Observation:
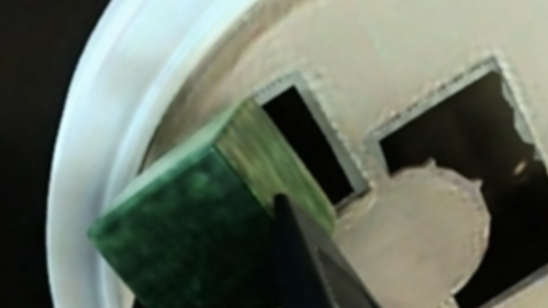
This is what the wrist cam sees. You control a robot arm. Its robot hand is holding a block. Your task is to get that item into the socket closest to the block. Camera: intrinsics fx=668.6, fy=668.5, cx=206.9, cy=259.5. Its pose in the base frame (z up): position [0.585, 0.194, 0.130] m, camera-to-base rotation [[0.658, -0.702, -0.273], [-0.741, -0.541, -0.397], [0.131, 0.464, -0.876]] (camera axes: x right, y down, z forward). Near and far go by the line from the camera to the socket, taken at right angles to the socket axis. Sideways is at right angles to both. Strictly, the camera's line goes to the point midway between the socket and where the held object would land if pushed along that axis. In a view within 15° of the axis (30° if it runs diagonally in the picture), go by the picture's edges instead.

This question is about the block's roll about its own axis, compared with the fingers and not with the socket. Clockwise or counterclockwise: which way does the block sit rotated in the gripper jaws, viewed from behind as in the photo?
Clockwise

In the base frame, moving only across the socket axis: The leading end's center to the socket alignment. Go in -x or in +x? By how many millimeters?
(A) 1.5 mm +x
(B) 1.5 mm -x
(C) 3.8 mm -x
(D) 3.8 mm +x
D

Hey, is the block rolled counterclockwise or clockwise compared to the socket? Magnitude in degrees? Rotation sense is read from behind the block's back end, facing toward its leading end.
4 degrees counterclockwise

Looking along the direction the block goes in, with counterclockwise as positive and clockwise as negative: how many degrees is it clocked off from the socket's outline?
4°

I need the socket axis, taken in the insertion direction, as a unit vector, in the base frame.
[0.00, 0.00, -1.00]

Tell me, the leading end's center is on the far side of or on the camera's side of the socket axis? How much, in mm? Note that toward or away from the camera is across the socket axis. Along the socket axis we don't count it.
7.1 mm to the camera's side

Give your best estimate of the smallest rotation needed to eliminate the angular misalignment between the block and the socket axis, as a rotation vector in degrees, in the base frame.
[16, 15, 0]

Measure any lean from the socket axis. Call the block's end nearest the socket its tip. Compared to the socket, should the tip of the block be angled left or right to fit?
Left.

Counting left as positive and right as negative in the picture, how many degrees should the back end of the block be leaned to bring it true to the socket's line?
-20°

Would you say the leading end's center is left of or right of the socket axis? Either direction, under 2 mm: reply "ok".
Left

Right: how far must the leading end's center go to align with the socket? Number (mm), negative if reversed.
6.8

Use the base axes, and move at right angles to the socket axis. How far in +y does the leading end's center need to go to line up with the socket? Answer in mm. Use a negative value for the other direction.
-9.1
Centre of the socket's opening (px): (267, 180)
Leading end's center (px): (237, 193)
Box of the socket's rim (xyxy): [154, 67, 373, 278]
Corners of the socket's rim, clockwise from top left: (154, 170), (296, 67), (373, 190), (241, 278)
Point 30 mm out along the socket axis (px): (301, 239)
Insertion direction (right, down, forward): [-0.13, -0.46, 0.88]
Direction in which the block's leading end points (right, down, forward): [0.25, -0.46, 0.85]
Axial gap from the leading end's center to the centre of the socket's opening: 14.2 mm
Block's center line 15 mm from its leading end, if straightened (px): (251, 224)
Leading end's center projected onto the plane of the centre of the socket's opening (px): (226, 169)
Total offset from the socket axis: 9.8 mm
